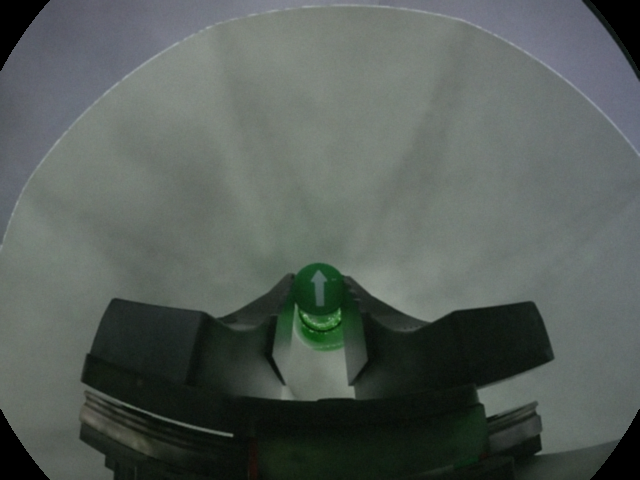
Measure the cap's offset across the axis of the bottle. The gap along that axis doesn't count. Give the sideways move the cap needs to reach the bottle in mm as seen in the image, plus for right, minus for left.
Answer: +1 mm
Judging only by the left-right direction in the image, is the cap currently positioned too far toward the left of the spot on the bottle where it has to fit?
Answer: Yes
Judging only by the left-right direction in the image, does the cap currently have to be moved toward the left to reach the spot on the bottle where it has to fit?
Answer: No
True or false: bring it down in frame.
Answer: True
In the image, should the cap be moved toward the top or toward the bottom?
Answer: Bottom
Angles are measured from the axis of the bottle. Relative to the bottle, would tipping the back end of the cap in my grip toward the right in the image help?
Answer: No
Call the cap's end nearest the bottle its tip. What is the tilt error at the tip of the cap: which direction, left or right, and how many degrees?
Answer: Left, 6°
